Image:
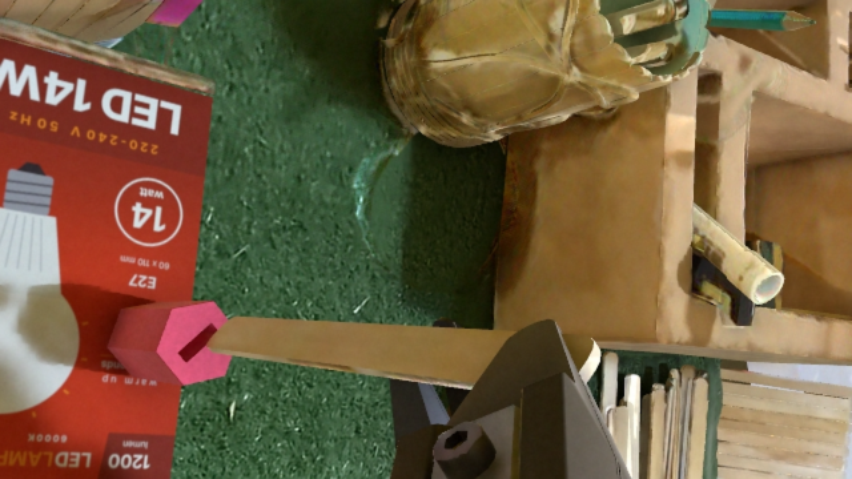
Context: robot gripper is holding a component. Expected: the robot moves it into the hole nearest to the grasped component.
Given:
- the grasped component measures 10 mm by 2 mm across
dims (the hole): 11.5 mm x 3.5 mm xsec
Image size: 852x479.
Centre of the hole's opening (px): x=199, y=342
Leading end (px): x=219, y=334
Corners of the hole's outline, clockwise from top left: x=177, y=352, x=211, y=322, x=219, y=332, x=186, y=363
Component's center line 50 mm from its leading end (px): x=319, y=343
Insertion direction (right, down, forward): [-0.58, 0.07, 0.81]

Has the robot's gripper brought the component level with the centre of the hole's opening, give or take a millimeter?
No
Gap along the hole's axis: 16.6 mm
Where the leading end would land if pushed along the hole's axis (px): x=193, y=332
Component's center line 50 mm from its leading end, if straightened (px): x=323, y=339

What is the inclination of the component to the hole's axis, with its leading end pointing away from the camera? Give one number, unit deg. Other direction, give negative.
1

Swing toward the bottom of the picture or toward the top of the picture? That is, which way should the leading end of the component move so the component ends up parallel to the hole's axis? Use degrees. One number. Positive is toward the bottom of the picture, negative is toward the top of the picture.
1

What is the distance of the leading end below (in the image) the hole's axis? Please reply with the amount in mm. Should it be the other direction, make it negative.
-2.4

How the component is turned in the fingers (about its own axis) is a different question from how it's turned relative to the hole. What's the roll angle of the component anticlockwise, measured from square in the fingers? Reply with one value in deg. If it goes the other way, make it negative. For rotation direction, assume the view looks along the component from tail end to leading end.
7

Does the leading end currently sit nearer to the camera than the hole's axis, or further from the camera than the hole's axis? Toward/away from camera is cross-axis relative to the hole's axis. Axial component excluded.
Nearer

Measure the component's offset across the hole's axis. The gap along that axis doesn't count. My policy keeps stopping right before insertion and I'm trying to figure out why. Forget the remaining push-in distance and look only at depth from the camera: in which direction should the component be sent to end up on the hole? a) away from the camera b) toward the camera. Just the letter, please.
a

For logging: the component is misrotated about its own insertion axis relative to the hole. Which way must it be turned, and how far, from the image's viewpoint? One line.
clockwise 6 degrees

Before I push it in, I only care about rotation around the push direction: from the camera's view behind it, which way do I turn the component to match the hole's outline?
Clockwise
